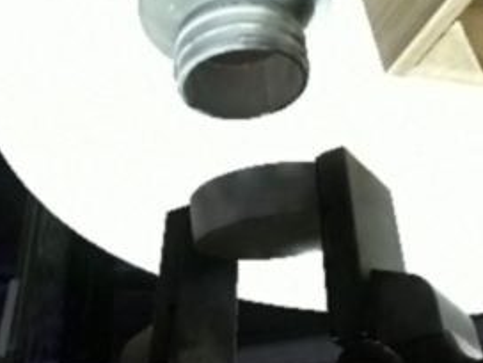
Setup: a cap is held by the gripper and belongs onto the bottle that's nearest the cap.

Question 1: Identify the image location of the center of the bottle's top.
(242, 85)

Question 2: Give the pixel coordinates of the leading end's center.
(272, 192)

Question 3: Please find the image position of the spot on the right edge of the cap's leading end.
(356, 182)

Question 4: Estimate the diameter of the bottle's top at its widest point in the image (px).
133

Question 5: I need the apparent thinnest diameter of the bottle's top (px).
75

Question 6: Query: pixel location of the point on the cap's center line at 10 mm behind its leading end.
(279, 235)

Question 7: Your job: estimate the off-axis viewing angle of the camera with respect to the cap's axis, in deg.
72

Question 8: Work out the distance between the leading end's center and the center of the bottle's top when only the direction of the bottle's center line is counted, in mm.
26.8

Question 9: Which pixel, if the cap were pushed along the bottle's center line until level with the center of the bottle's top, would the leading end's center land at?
(260, 98)

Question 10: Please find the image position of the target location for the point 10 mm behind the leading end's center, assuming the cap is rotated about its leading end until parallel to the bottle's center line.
(277, 234)

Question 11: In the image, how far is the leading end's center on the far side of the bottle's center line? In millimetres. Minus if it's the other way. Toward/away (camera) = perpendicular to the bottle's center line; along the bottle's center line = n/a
6.6

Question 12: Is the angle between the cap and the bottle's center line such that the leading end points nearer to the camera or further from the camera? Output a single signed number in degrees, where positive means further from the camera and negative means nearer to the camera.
-6

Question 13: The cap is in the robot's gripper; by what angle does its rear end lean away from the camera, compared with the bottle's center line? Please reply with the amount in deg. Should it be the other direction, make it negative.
6

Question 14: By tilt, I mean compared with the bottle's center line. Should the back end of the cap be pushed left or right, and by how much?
Left, 2°

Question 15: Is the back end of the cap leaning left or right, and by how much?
Right, 2°
